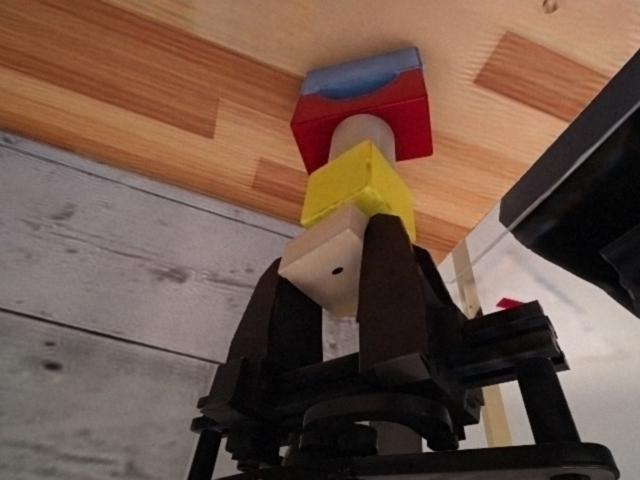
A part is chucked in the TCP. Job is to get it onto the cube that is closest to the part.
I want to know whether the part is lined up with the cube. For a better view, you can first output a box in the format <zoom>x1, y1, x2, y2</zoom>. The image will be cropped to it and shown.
<zoom>190, 100, 460, 370</zoom>
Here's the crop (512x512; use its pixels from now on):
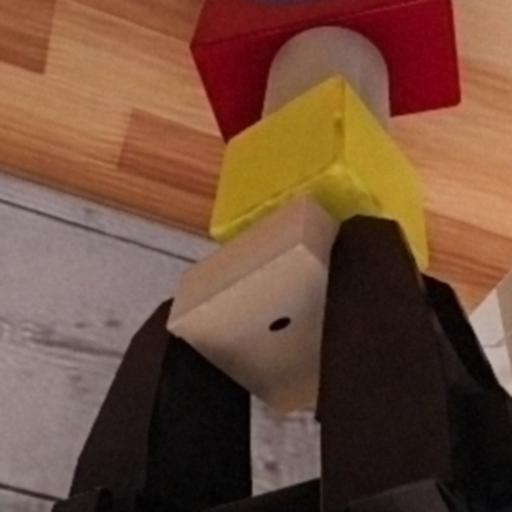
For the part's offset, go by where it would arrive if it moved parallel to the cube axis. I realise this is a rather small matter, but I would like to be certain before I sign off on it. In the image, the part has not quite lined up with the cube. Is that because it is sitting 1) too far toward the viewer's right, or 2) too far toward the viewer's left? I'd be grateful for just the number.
2
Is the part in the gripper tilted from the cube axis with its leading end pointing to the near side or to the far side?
Far side
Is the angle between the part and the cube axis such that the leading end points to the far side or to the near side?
Far side
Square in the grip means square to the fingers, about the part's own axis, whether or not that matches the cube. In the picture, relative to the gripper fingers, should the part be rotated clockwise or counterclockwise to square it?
It should be rotated clockwise.
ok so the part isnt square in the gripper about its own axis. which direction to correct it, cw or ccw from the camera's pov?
cw
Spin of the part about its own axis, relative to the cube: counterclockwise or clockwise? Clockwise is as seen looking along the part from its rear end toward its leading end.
Counterclockwise
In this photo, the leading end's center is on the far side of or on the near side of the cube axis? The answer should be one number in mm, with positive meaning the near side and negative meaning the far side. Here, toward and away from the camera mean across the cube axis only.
-3.1
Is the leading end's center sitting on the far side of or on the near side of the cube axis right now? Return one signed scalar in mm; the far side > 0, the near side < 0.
3.1
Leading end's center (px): (296, 283)
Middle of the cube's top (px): (318, 254)
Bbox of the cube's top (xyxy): [205, 164, 429, 327]
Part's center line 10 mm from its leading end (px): (291, 324)
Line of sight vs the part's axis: 43.7°
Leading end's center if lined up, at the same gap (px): (317, 272)
